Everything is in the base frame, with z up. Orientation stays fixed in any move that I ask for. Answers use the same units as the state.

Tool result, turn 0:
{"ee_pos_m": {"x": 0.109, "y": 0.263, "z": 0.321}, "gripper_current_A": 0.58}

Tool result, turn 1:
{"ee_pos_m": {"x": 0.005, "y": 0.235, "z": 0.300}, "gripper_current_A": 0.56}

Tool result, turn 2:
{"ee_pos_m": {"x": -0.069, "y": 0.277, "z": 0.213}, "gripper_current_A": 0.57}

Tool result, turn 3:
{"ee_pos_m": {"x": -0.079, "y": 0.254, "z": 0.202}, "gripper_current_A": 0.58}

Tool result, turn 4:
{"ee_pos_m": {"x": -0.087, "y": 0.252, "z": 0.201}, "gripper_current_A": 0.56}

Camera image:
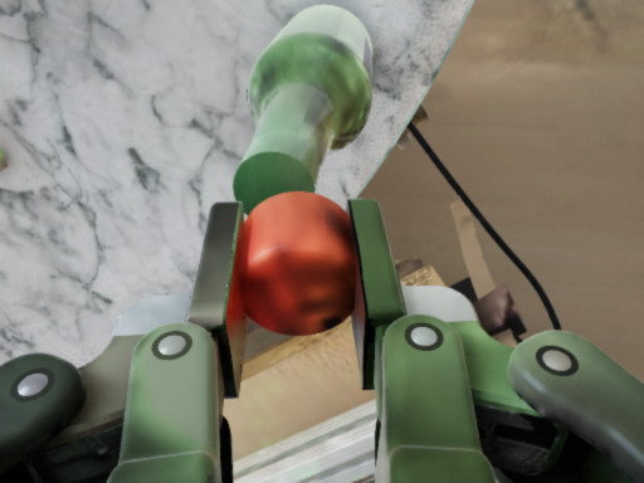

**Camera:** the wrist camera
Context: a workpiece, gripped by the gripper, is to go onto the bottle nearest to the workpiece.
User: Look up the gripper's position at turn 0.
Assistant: {"x": 0.109, "y": 0.263, "z": 0.321}
